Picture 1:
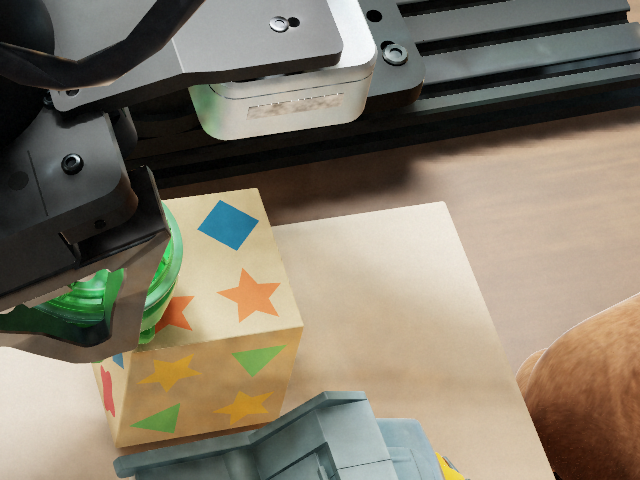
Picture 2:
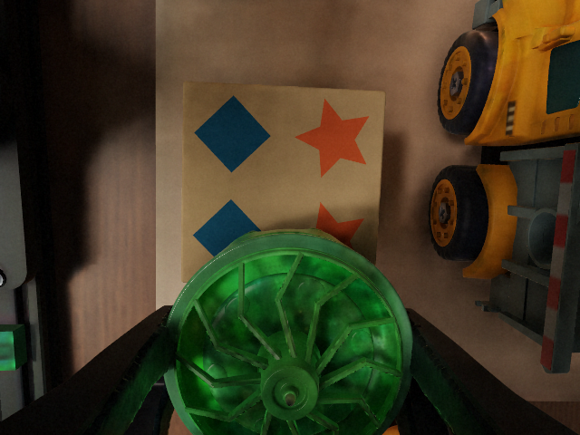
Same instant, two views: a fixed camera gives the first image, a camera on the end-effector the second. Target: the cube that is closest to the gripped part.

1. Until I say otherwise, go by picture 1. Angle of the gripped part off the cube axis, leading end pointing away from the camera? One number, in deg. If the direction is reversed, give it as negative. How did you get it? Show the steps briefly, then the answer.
If it were straight, the gripped part would be seen about 36° from end-on
It's seen about 36° from end-on
Its back end leans 36 - 36 = 0°
Answer: 0

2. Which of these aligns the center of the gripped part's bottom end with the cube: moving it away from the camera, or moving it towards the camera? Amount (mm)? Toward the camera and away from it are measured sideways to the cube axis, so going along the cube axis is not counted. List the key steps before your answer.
Leading end at (82,290), cube at (197,266)
Gap along the axis ≈ 0.5 mm
Pushed straight on, it lands at (82,291)
Its miss has a component of 43.6 px towards the camera
Scale that way ≈ 2.93 px/mm
Offset = 43.6 / 2.93 = 14.9 mm
Answer: 14.9 mm away
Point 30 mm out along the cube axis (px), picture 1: (210,201)
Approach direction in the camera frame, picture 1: [-0.16, 0.59, 0.79]
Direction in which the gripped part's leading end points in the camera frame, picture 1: [-0.14, 0.61, 0.78]
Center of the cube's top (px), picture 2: (282,188)
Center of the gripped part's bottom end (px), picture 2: (287,321)
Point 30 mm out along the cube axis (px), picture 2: (285,194)
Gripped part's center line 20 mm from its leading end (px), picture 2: (288,356)
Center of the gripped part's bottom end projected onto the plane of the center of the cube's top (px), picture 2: (287,320)
